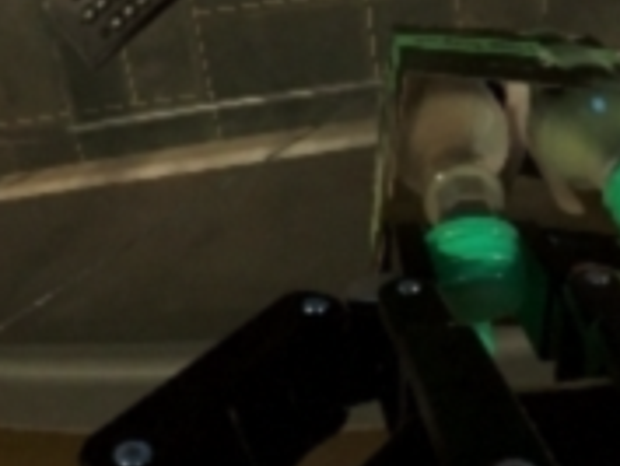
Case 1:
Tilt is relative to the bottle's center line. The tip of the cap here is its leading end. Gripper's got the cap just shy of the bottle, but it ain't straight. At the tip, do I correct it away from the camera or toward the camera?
Away
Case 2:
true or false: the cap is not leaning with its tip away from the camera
true
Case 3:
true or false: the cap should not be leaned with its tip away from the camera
false
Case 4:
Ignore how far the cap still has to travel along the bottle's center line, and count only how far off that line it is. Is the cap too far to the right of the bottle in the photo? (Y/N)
N
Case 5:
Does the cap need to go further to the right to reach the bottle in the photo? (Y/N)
Y
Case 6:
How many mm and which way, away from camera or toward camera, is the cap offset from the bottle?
11 mm toward the camera.
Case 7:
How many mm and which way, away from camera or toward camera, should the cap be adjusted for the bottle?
11 mm away from the camera.
